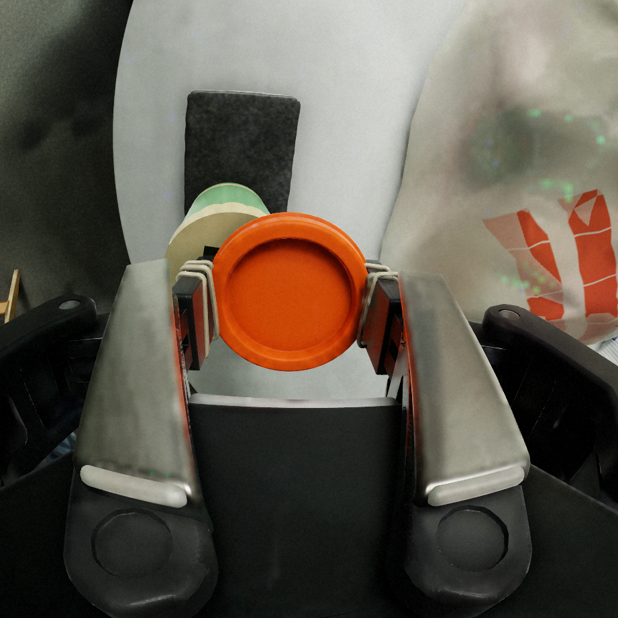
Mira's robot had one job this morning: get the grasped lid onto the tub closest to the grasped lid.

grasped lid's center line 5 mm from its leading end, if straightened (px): (292, 303)
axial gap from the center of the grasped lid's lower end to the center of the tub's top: 12.2 mm
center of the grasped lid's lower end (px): (289, 294)
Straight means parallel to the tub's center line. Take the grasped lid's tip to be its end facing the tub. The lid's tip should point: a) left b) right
a
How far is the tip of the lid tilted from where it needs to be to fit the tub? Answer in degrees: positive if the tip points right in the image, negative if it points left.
+8°
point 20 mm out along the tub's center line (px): (231, 313)
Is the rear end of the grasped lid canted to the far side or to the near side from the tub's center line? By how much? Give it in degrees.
near side, 14°
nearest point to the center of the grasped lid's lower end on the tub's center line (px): (230, 297)
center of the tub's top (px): (229, 276)
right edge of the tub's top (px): (297, 266)
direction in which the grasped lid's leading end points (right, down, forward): [0.01, -0.36, 0.93]
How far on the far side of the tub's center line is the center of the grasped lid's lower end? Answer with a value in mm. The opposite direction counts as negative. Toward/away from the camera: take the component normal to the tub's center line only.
2.3
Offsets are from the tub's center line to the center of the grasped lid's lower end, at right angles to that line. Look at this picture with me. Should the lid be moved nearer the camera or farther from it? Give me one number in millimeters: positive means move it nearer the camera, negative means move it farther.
+2.3 mm
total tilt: 16°
